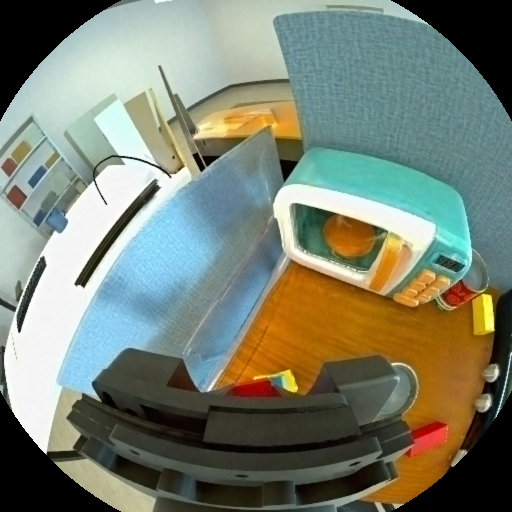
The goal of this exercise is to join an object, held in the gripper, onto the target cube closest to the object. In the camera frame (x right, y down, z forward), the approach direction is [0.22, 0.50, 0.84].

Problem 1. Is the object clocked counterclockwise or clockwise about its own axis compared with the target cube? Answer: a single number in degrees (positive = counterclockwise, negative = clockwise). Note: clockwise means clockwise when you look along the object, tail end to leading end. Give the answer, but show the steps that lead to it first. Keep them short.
Across its leading end, its midline runs from [236, 399] to [271, 392]
Matched to the target cube, that would run from [236, 398] to [272, 393]
So it's rolled about 2° counterclockwise
Final answer: +2
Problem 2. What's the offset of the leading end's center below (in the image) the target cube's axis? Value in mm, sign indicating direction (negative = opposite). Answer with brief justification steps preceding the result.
Leading end at [254, 396], target cube at [267, 394]
Gap along the axis ≈ 13.7 mm
Pushed straight on, it lands at [257, 393]
Its miss has a component of 0.3 px up in the image
Scale that way ≈ 1.03 px/mm
Offset = 0.3 / 1.03 = 0.3 mm
Final answer: -0.3
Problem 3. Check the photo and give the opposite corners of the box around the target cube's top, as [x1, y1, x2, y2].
[249, 376, 286, 410]
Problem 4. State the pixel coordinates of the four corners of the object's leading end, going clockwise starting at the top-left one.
[233, 382], [268, 376], [275, 407], [240, 414]
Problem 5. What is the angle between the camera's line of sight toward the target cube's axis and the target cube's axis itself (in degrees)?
13°
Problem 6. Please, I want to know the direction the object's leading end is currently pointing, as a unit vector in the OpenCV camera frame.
[0.00, 0.49, 0.87]
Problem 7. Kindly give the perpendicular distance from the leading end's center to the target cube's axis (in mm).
9.0 mm
